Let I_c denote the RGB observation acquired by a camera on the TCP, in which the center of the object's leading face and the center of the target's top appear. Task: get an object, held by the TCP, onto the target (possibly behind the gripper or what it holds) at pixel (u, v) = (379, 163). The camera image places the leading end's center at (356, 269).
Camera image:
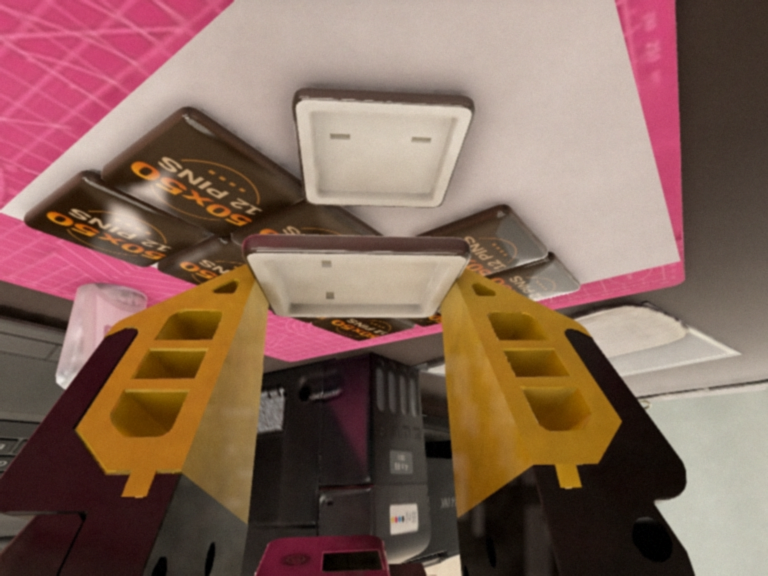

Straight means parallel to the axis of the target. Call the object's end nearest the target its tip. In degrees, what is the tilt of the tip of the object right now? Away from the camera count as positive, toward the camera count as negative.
-3.6°

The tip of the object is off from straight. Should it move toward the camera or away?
away

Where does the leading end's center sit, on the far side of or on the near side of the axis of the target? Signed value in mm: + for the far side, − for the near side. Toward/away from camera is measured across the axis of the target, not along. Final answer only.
-6.0

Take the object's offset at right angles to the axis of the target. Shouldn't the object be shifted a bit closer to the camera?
No

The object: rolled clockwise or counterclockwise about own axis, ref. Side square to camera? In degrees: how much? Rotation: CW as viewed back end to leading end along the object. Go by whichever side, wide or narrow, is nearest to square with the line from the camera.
1.0° clockwise

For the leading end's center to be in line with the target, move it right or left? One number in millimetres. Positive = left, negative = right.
-6.9
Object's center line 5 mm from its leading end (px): (356, 287)
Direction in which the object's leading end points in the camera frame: [-0.02, -0.94, 0.34]
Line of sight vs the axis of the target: 51.5°
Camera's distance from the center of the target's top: 15.0 cm
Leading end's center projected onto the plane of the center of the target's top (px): (356, 150)
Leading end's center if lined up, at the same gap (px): (382, 278)
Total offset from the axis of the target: 9.2 mm
